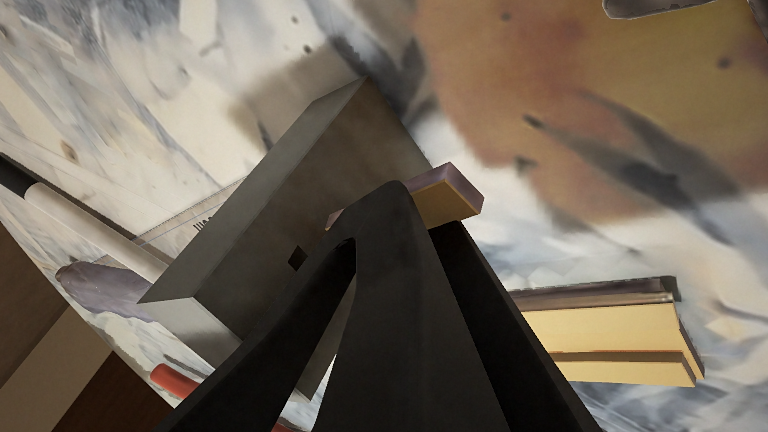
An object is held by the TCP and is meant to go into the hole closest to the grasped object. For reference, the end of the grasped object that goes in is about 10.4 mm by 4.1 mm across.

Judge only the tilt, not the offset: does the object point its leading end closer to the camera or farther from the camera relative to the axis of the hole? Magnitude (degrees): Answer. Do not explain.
0°
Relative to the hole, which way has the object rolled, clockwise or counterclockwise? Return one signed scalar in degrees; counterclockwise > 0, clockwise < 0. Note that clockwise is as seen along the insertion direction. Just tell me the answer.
8
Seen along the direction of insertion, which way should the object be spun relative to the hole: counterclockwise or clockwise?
It should be spun clockwise.
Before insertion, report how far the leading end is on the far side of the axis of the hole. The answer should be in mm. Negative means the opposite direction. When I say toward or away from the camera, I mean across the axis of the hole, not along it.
6.9
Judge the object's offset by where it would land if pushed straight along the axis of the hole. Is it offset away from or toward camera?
Away
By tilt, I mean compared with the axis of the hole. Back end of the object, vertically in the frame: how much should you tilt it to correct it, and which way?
6°, down
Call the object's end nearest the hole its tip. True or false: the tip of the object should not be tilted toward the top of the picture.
False
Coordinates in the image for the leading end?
x=340, y=236
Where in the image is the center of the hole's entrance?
x=308, y=270
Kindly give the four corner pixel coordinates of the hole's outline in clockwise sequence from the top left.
x=297, y=244, x=329, y=279, x=319, y=295, x=286, y=261
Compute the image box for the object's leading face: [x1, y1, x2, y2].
[320, 216, 358, 257]
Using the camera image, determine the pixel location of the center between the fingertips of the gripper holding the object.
x=400, y=211
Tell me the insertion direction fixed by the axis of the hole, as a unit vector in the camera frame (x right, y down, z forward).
[-0.73, 0.16, 0.67]
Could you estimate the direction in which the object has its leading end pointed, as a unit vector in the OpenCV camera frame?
[-0.70, 0.26, 0.66]
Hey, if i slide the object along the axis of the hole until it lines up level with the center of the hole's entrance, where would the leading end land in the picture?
x=328, y=239
